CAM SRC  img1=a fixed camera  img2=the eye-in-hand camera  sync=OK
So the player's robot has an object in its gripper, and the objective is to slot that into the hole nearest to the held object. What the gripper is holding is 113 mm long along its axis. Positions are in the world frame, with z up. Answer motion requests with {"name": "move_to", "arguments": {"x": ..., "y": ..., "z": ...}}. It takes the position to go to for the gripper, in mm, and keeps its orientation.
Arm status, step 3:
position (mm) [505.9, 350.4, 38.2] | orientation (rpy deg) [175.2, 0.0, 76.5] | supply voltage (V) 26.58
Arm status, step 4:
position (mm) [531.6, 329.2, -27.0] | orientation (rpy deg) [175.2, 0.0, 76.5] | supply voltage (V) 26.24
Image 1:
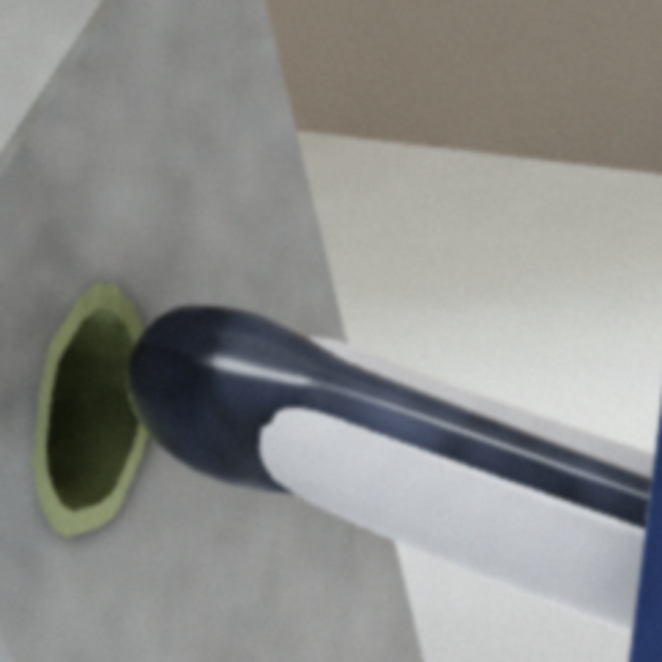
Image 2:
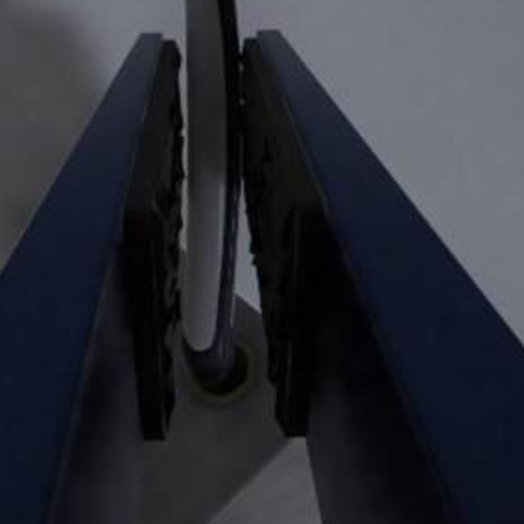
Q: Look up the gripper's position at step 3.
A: [505.9, 350.4, 38.2]
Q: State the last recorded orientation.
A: [175.2, 0.0, 76.5]
